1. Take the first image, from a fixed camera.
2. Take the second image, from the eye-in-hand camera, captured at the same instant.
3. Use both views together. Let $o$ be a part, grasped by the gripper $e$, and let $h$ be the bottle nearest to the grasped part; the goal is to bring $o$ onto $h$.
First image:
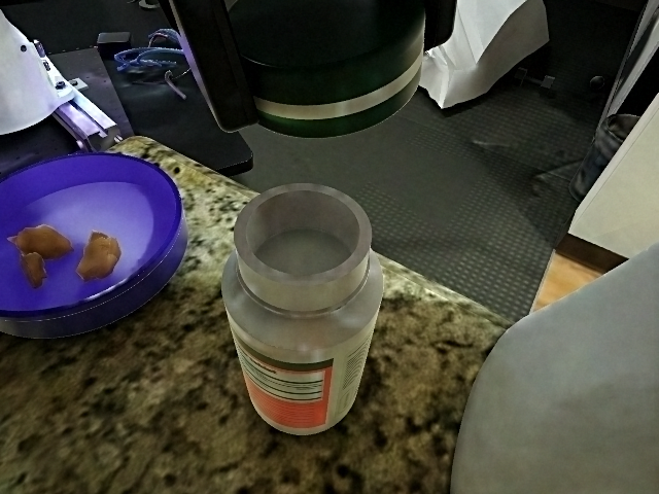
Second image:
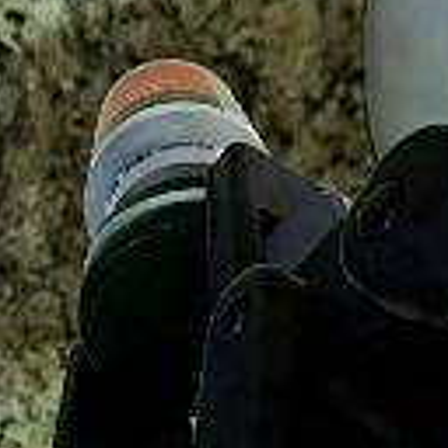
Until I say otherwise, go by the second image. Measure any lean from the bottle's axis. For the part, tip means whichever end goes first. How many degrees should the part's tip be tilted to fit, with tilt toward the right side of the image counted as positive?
-6.3°
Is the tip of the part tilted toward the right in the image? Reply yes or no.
yes
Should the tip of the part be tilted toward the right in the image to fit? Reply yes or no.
no
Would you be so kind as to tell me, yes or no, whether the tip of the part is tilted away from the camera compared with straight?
No
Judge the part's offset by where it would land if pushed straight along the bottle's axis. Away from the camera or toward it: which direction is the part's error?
Toward the camera.
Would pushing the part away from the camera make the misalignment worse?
No
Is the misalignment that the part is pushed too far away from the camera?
No
